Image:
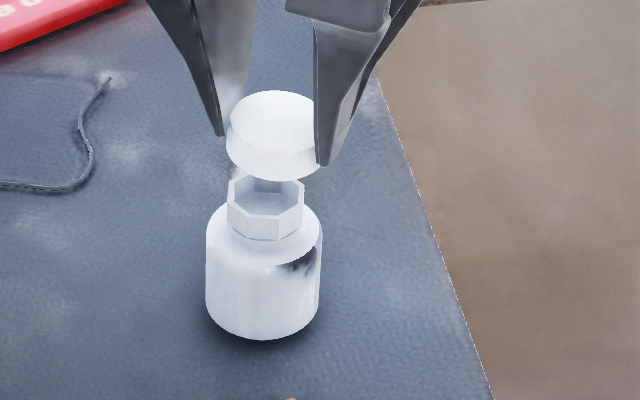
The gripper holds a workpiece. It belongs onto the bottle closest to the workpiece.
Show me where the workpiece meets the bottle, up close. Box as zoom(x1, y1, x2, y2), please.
zoom(180, 110, 340, 270)
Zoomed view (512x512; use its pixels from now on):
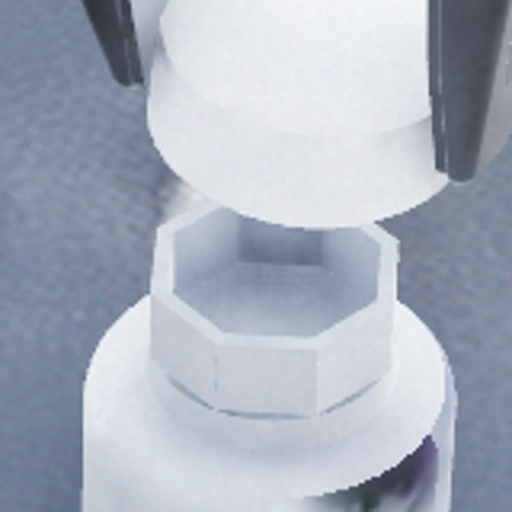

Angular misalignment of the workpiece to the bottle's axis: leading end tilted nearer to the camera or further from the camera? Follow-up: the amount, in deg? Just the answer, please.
Nearer, 0.6°

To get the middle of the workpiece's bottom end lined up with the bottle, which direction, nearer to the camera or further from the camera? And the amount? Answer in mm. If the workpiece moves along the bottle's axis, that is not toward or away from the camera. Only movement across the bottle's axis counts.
Nearer, 5 mm

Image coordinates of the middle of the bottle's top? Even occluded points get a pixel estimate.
[274, 266]

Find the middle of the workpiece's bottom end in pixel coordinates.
[306, 135]

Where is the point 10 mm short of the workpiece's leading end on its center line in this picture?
[317, 42]

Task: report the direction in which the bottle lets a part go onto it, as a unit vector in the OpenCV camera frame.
[-0.03, 0.75, 0.66]

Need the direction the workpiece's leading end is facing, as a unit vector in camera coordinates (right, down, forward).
[-0.10, 0.75, 0.65]

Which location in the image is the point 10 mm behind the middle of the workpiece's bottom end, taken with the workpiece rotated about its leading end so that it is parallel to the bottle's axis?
[309, 42]

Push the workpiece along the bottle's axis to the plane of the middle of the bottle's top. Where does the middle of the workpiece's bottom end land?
[304, 231]
